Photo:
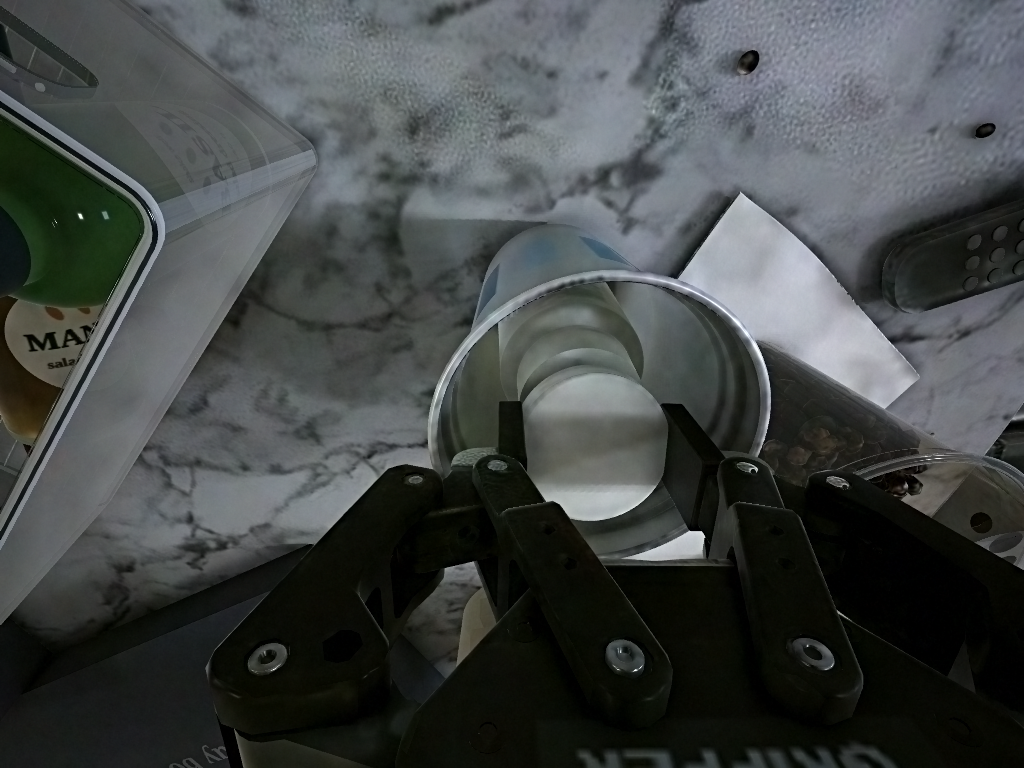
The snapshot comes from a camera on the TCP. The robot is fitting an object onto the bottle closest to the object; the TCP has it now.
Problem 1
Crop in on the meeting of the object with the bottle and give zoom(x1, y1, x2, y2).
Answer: zoom(500, 330, 730, 560)
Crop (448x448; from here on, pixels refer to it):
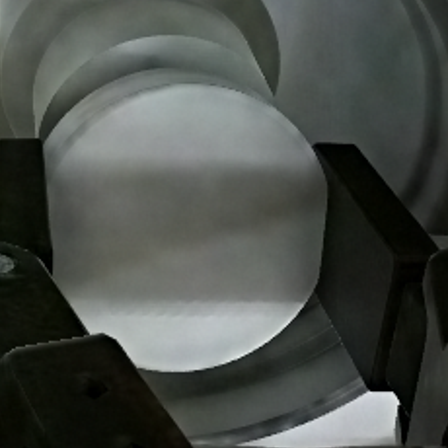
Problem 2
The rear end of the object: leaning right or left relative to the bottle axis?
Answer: Right
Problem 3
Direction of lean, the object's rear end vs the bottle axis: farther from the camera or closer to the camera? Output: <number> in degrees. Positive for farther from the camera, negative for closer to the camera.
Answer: -16
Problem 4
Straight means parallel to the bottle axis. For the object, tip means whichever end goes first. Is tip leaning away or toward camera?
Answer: away
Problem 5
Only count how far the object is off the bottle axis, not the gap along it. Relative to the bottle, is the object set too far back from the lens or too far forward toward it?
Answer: Too far back from the lens, 7.6 mm.
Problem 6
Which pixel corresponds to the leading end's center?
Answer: (168, 207)
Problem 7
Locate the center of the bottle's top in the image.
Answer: (158, 145)
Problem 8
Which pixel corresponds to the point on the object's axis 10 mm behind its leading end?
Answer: (180, 226)
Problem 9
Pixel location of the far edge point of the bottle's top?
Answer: (185, 239)
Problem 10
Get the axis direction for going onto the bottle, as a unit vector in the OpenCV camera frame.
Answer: [-0.04, -0.49, 0.87]
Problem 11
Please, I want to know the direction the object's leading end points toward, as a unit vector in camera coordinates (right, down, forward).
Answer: [-0.05, -0.21, 0.98]
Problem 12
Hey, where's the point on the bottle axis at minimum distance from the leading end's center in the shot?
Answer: (165, 168)
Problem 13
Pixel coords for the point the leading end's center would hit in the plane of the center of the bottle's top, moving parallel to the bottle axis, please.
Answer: (161, 183)
